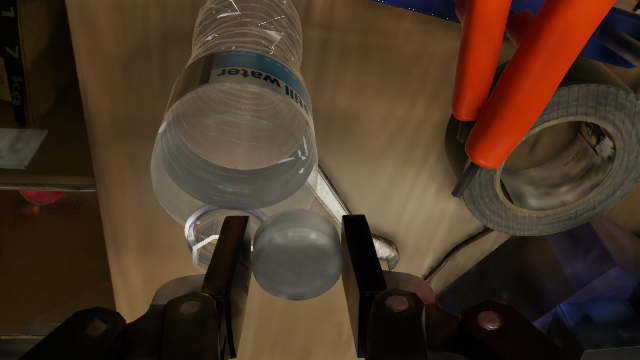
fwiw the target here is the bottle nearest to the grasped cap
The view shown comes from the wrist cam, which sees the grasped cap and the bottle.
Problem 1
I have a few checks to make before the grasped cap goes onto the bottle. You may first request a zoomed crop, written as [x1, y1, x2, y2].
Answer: [140, 0, 500, 360]
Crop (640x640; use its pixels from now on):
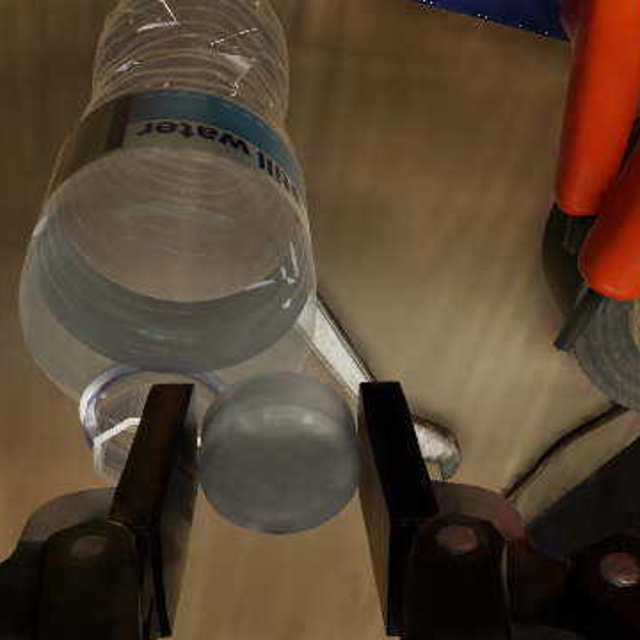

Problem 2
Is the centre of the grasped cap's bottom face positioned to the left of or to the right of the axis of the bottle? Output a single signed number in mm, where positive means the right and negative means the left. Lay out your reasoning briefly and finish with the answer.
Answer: Leading end at [279, 435], bottle at [151, 460]
Gap along the axis ≈ 3.4 mm
Pushed straight on, it lands at [278, 421]
Its miss has a component of 124.5 px to the right
Scale that way ≈ 5.76 px/mm
Offset = 124.5 / 5.76 = 21.6 mm
Final answer: 21.6

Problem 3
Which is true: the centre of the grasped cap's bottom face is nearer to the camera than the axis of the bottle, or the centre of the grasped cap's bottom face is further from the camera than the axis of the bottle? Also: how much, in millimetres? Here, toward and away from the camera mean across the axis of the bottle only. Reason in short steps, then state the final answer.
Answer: Leading end at [279, 435], bottle at [151, 460]
Gap along the axis ≈ 3.4 mm
Pushed straight on, it lands at [278, 421]
Its miss has a component of 44.2 px nearer to the camera
Scale that way ≈ 3.99 px/mm
Offset = 44.2 / 3.99 = 11.1 mm
Final answer: Nearer, 11.1 mm

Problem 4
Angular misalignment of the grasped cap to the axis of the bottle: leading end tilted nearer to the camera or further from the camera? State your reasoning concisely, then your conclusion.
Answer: Leading end at [279, 435]
10 mm back along its center line: [279, 475]
If it were straight, that would be at [280, 480]
The difference has a component of 4.9 px nearer to the camera
At about 4.21 px/mm, that's 4.9 / 4.21 = 1.2 mm
Its tail end leans asin(1.2 / 10) = 7° that way, so its leading end points further from the camera
Final answer: Further
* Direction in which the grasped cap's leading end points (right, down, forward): [-0.04, -0.53, 0.85]
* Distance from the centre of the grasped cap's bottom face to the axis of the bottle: 24.3 mm
